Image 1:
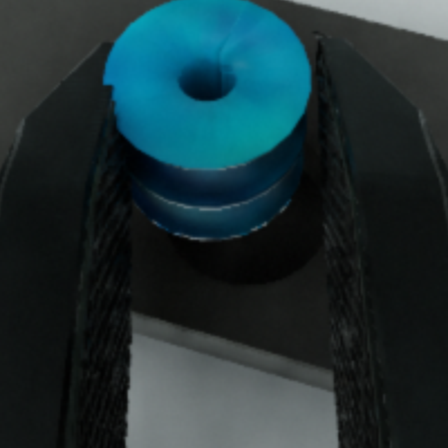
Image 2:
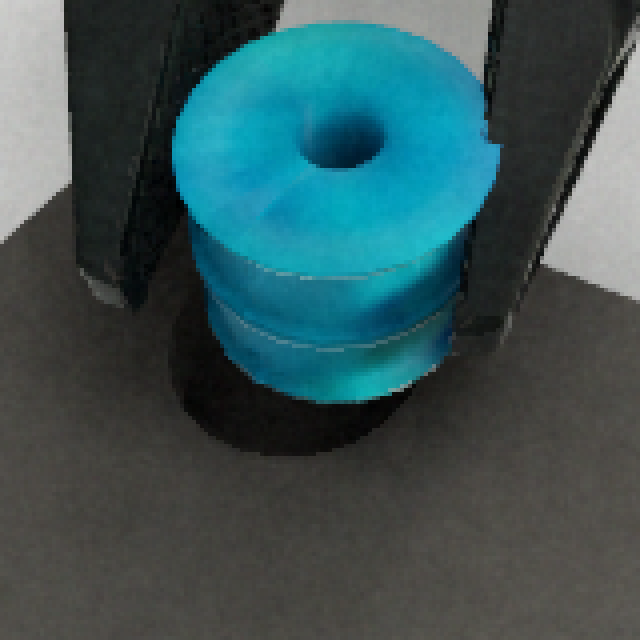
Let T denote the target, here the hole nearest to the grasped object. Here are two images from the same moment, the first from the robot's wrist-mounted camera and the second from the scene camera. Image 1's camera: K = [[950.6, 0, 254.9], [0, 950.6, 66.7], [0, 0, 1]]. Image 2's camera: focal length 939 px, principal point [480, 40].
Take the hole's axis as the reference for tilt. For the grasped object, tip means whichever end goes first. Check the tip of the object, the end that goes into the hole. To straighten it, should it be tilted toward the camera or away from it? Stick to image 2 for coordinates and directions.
Toward the camera

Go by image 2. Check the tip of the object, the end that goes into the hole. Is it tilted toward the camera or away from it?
Away from it

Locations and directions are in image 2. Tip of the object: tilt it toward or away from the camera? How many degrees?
Toward, 8.1°

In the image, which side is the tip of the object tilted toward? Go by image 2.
Right

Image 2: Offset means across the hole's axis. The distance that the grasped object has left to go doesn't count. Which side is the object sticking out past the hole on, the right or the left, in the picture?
right

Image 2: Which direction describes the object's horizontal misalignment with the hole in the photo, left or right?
Right

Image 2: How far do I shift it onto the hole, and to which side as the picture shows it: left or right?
3.5 mm to the left

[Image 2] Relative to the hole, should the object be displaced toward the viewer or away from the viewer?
Away from the viewer

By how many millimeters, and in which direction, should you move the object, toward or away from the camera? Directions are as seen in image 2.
2.4 mm away from the camera
